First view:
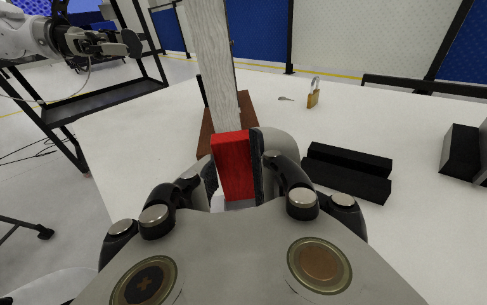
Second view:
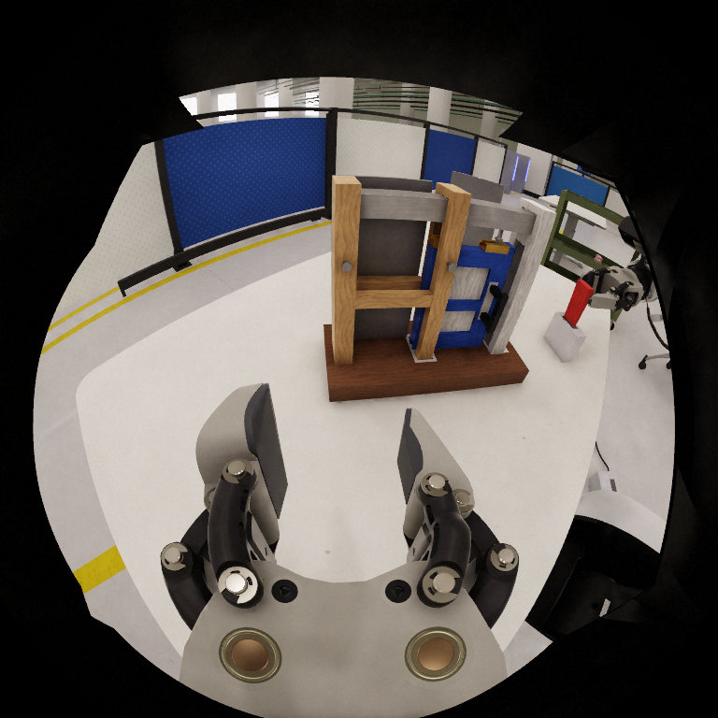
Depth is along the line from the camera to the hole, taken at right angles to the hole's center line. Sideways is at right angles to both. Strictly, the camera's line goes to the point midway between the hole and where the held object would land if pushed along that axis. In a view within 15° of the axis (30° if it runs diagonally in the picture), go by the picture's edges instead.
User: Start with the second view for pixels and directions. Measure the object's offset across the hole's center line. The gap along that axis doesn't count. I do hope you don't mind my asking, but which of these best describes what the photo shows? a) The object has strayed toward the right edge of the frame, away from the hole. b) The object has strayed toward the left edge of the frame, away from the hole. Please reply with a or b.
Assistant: b

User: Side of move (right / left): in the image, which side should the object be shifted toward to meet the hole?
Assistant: Right

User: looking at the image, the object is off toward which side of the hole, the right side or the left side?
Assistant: the left side

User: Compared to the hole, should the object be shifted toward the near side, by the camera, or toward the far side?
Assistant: Toward the far side, 2 mm.

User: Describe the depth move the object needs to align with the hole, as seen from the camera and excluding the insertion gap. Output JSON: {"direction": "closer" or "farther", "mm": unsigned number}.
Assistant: {"direction": "farther", "mm": 2}
